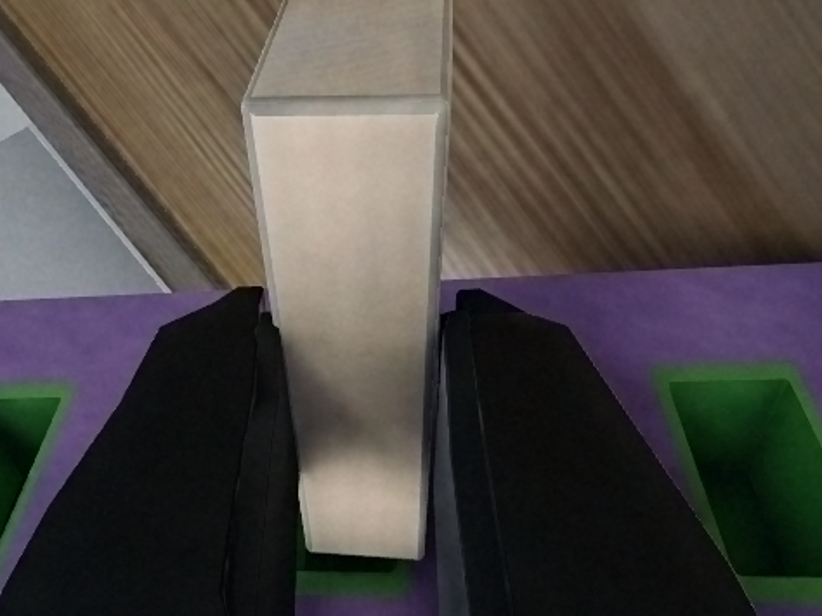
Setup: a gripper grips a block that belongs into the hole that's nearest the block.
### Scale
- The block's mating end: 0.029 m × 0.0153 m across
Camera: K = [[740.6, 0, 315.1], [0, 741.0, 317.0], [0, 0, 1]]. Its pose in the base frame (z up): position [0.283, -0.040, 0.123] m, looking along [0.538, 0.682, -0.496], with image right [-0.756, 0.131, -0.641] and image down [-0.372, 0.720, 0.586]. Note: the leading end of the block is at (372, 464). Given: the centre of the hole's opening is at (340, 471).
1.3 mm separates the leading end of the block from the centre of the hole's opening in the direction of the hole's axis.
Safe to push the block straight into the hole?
No. Tilt the block's tail end 4 degrees left, pivoting on its leading end. Twist it 2 degrees counterclockwise, as seen from its tail end. Move the block 4.6 mm left and 0.6 mm away from the camera. Then slide it straight in.
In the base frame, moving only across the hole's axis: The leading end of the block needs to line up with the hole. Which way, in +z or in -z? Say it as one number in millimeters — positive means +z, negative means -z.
2.8
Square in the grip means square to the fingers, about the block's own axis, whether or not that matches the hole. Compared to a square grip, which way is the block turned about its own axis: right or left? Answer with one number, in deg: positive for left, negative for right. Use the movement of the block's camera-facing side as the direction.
5
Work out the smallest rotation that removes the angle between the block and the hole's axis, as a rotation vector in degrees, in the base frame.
[-3, 0, 2]
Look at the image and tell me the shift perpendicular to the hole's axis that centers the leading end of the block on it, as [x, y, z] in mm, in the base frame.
[3.6, 0.0, 2.8]
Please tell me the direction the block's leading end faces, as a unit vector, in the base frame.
[0.03, 1.00, 0.06]
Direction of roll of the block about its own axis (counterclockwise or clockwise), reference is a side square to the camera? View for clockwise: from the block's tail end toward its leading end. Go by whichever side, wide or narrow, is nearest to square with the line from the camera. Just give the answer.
Clockwise
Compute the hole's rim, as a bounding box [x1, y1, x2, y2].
[270, 388, 399, 572]
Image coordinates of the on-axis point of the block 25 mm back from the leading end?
(368, 333)
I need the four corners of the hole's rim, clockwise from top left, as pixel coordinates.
(294, 391), (398, 388), (399, 572), (270, 571)
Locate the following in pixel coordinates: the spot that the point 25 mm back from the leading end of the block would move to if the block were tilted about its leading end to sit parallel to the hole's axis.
(355, 338)
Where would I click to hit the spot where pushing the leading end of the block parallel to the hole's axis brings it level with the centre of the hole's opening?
(373, 470)
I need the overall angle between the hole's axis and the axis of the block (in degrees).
4 degrees
